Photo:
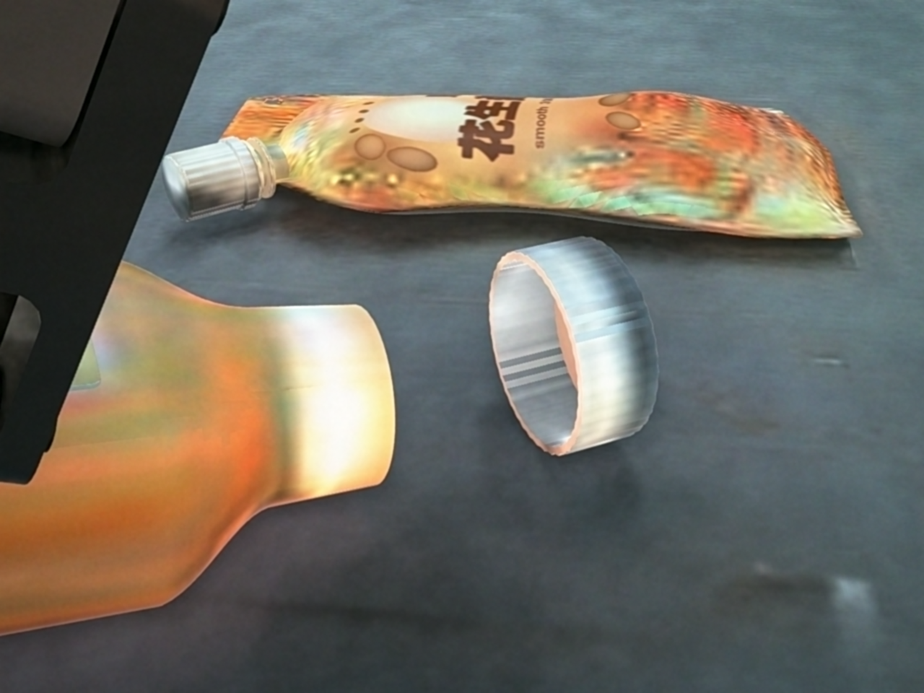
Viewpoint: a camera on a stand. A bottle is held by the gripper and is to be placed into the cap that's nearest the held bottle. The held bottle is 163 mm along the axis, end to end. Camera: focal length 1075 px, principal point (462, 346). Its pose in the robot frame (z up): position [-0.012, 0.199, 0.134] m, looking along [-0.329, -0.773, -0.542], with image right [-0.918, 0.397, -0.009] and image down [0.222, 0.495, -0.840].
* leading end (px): (362, 395)
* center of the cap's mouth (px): (532, 354)
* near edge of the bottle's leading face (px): (392, 388)
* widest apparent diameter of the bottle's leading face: 182 px
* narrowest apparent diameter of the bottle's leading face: 58 px
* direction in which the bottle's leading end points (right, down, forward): [0.91, -0.09, 0.41]
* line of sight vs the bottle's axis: 72°
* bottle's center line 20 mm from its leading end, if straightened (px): (254, 422)
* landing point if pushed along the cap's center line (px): (533, 352)
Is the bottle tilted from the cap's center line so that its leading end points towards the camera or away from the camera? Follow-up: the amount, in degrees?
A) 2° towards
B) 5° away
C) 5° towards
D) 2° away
B
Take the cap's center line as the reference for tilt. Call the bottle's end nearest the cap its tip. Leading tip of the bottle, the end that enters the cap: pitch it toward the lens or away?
Toward the lens
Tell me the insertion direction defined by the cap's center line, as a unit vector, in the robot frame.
[-1.00, 0.00, 0.00]
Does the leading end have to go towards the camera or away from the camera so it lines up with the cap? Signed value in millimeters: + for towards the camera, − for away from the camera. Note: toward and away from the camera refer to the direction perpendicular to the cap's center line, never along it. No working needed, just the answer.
-0.6
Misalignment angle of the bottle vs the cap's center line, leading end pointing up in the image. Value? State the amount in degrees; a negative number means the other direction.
-7
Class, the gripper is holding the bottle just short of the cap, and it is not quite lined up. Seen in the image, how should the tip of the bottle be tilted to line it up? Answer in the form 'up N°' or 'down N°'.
up 7°
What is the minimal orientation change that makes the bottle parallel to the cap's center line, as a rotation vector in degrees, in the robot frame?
[0, 9, 0]
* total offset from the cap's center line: 0.7 mm
